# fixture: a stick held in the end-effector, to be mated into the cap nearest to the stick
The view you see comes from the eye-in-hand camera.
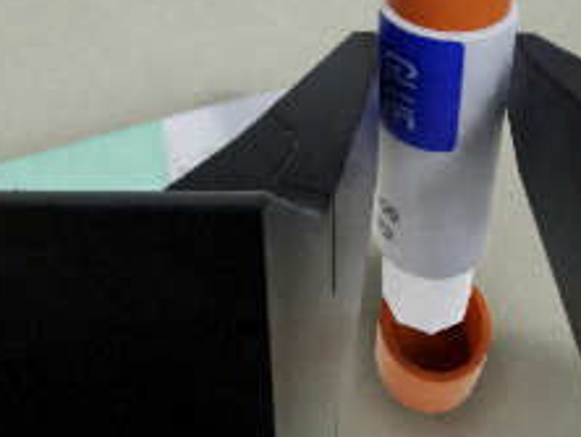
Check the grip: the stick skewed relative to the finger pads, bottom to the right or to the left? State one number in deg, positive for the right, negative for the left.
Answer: 0
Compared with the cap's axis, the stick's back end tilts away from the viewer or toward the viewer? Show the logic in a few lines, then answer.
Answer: If it were straight, the stick would be seen about 23° from end-on
It's seen about 37° from end-on
Its back end leans 37 - 23 = 14° away from the viewer, so its bottom points toward the viewer
=> away
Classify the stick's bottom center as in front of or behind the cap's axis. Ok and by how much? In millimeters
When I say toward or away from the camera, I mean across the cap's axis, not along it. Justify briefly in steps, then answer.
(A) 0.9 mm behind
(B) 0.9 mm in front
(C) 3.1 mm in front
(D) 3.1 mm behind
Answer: Bottom at (426, 292), cap at (435, 320)
Gap along the axis ≈ 3.4 mm
Pushed straight in, it lands at (424, 299)
Its miss has a component of 16.5 px away from the viewer
Scale that way ≈ 5.3 px/mm
Offset = 16.5 / 5.3 = 3.1 mm
=> D
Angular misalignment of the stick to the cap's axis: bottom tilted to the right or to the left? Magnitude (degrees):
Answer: 5 deg right
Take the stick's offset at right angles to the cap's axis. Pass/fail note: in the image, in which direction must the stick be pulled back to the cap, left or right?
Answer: Right
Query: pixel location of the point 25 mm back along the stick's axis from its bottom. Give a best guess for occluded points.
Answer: (433, 196)
